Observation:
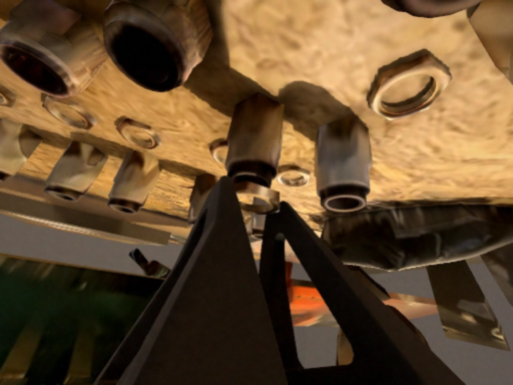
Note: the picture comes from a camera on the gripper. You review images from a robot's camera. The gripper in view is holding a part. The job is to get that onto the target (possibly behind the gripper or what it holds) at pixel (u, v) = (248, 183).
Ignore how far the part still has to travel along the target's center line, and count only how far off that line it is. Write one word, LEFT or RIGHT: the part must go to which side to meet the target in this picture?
LEFT
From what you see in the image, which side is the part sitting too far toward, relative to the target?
The right
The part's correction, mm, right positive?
-2.5 mm
